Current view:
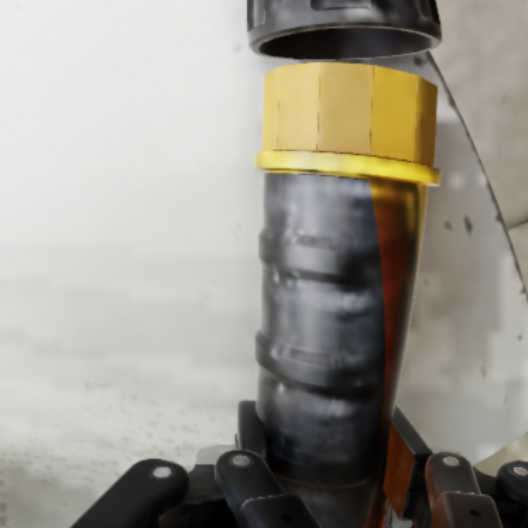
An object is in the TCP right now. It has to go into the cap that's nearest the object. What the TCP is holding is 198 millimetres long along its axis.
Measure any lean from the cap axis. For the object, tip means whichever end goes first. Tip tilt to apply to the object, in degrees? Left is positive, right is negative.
+6.4°
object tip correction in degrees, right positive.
-6.4
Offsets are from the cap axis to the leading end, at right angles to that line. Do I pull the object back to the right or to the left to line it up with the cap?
left
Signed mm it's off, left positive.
-0.7 mm
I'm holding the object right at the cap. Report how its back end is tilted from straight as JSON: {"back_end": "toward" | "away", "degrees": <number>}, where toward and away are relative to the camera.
{"back_end": "toward", "degrees": 5.0}
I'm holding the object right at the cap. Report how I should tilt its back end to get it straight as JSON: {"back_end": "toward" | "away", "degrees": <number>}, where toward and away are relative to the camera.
{"back_end": "away", "degrees": 5.0}
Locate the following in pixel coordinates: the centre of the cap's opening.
[345, 45]
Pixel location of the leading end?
[351, 82]
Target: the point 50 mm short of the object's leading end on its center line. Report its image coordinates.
[340, 262]
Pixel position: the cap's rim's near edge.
[343, 27]
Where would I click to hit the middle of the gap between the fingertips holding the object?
[314, 427]
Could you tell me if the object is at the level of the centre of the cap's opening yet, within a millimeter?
No
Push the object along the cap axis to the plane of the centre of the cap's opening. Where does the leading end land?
[348, 43]
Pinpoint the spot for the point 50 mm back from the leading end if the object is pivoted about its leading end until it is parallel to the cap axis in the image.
[360, 260]
